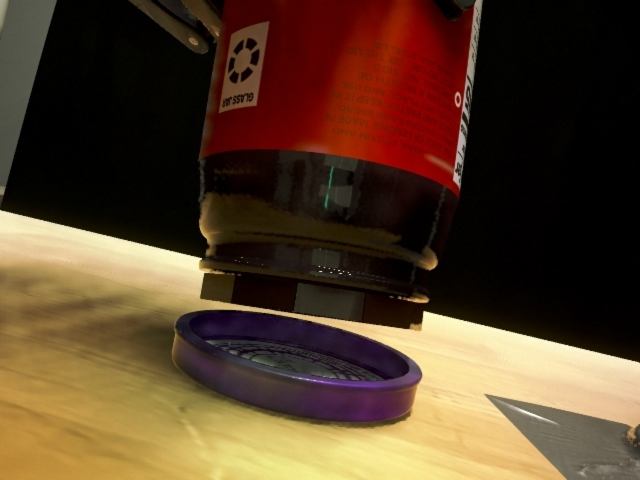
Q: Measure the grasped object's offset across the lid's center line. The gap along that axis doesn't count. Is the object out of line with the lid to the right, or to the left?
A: right

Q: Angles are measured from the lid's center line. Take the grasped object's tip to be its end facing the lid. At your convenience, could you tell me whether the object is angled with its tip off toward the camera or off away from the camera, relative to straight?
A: Toward

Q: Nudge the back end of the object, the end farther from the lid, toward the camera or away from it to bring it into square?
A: Toward the camera

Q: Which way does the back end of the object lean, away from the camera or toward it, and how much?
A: Away from the camera, 9 degrees.

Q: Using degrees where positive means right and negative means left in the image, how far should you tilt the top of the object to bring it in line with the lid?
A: 4°
